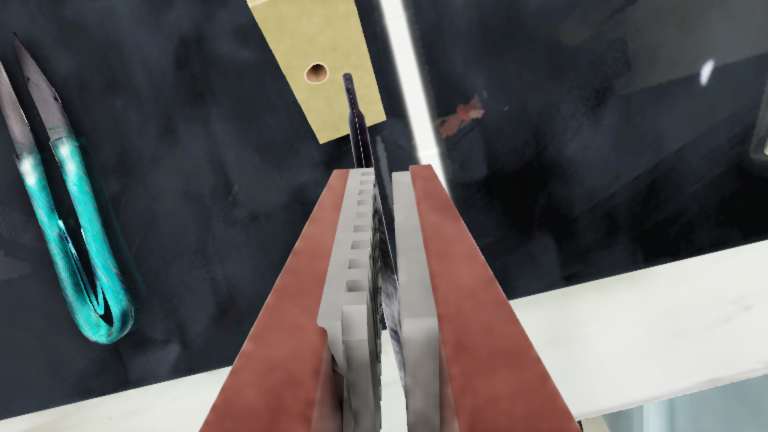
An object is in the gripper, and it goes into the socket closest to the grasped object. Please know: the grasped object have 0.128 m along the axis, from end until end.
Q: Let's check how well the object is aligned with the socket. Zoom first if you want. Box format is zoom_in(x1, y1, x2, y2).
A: zoom_in(220, 0, 480, 260)
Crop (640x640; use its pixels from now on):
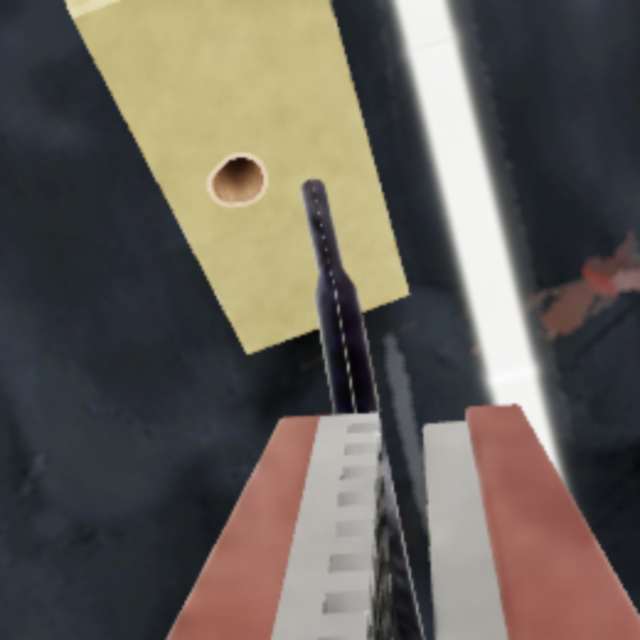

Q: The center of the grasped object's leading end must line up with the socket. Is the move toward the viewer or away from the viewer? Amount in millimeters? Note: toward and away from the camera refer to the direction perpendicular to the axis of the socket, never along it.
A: 9.0 mm away

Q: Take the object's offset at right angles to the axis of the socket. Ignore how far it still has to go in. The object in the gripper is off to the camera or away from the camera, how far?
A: To the camera, 9.0 mm.

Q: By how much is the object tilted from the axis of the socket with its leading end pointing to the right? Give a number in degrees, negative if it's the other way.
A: 6

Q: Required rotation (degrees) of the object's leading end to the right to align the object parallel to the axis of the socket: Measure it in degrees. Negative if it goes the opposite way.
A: -6

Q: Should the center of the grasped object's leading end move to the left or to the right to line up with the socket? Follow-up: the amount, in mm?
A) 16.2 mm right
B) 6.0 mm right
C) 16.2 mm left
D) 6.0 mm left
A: D

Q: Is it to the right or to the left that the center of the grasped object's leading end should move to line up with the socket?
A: Left

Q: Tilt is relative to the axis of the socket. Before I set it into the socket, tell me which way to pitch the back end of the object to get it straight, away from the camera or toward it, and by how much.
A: Toward the camera by 16°

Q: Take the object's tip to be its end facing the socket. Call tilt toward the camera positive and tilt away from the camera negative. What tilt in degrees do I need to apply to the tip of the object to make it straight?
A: -16°
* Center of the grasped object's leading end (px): [312, 185]
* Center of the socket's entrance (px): [238, 180]
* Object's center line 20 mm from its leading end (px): [362, 408]
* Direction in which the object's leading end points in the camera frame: [-0.22, -0.95, 0.22]
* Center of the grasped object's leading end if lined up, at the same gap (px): [271, 281]
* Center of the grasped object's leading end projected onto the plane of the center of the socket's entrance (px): [273, 83]
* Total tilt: 17°
